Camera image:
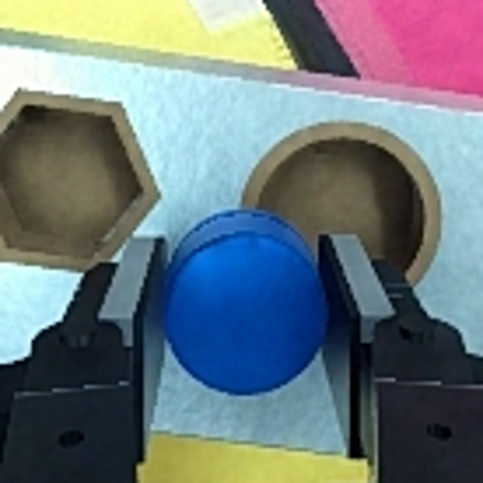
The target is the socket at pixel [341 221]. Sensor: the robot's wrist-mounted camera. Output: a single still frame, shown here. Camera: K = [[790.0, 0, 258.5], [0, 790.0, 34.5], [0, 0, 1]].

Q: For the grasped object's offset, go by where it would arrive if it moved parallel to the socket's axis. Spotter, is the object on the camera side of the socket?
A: No
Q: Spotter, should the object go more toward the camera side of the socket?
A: Yes
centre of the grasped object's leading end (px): (243, 283)
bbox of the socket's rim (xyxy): [255, 138, 424, 303]
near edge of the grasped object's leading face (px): (230, 208)
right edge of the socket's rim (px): (425, 207)
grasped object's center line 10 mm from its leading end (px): (243, 302)
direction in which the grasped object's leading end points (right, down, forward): [-0.03, -0.02, 1.00]
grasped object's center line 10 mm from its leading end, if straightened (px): (243, 306)
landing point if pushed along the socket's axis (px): (243, 273)
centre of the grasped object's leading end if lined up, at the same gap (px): (344, 229)
